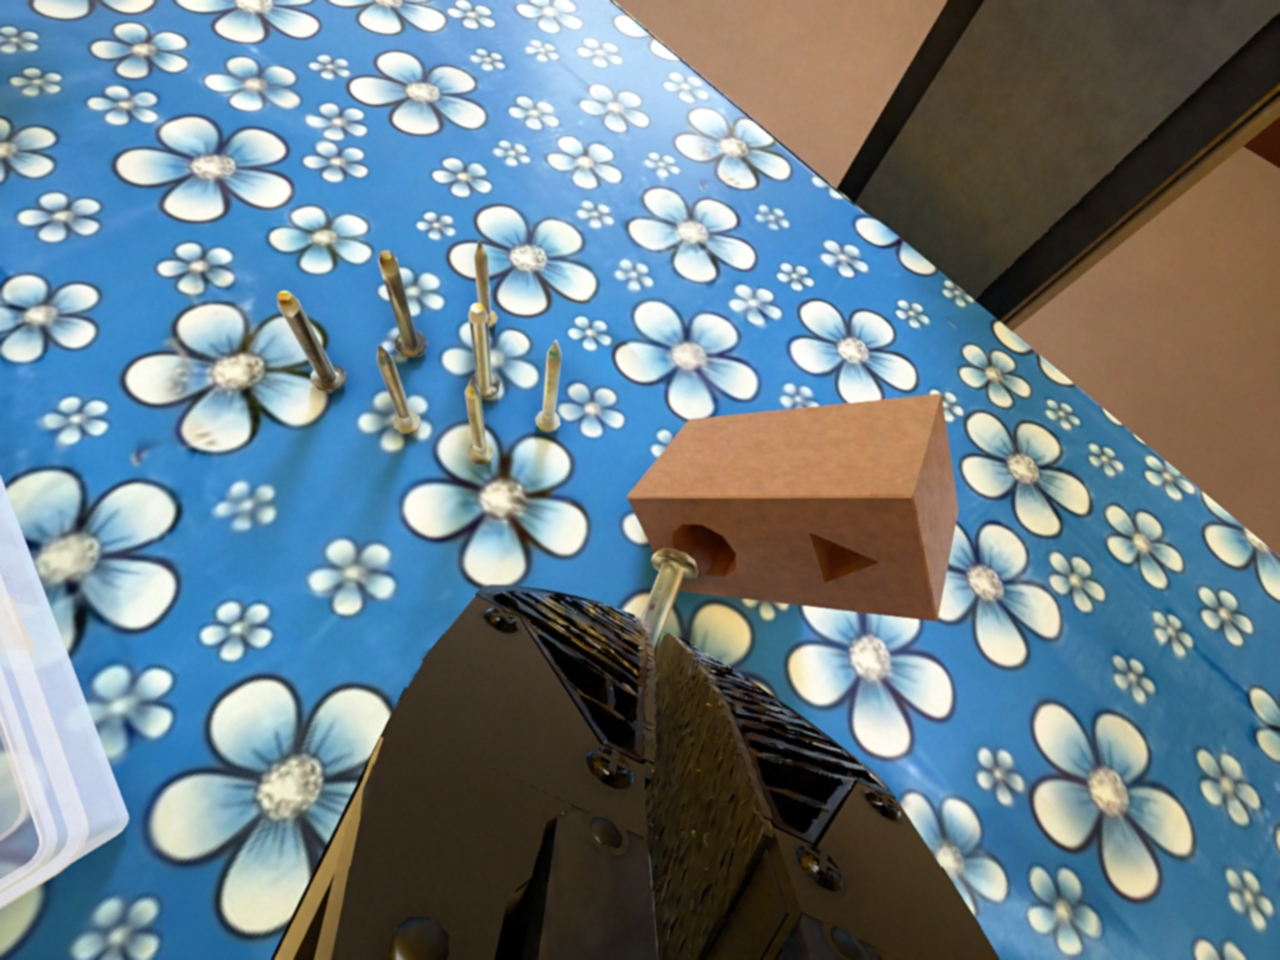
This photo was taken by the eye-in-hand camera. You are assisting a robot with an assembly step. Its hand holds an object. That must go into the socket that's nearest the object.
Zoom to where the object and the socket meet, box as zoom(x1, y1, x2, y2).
zoom(600, 460, 810, 670)
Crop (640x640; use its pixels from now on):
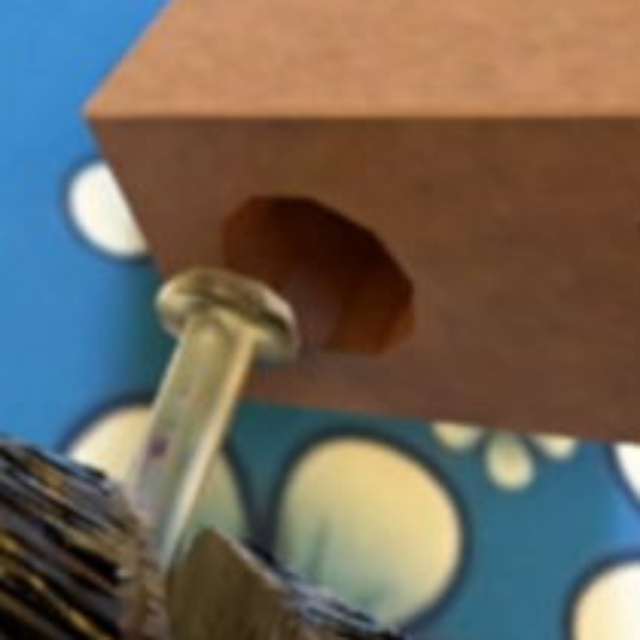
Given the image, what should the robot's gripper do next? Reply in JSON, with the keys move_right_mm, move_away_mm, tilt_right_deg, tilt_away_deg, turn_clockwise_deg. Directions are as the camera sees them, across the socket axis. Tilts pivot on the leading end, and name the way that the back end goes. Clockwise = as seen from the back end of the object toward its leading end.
{"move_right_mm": 4.3, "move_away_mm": -6.0, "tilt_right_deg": -10, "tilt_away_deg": -9, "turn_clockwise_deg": 0}
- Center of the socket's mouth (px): (316,277)
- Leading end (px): (238,294)
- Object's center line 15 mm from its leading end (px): (172,463)
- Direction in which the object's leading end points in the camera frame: [0.36, -0.76, 0.53]
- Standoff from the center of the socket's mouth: 1 mm
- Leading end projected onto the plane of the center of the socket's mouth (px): (243,286)
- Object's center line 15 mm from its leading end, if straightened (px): (148,434)
